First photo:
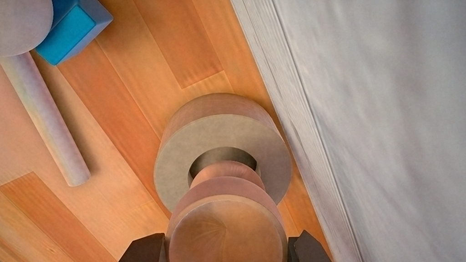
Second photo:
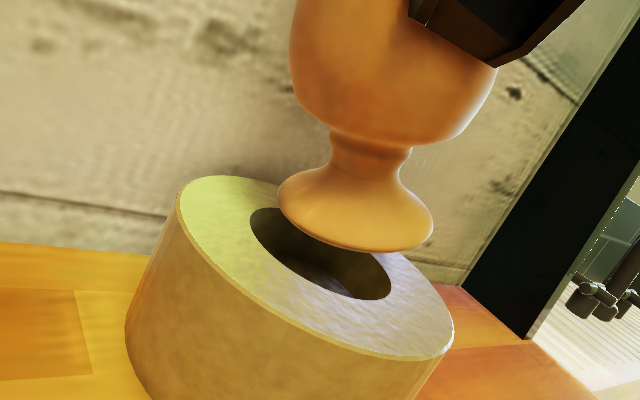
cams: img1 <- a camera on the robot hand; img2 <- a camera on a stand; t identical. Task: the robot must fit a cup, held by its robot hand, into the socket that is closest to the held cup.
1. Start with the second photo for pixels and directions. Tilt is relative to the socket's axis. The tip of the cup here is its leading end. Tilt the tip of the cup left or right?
Left

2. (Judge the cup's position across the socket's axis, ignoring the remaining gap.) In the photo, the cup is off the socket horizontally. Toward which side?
The right side

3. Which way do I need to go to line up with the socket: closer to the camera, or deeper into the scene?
Closer to the camera.

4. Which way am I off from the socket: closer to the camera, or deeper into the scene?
Deeper into the scene.

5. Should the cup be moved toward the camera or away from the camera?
toward the camera

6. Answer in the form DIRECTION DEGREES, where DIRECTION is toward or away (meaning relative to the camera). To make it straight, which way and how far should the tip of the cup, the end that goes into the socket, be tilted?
toward 12

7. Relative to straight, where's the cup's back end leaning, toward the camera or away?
It's leaning toward the camera.
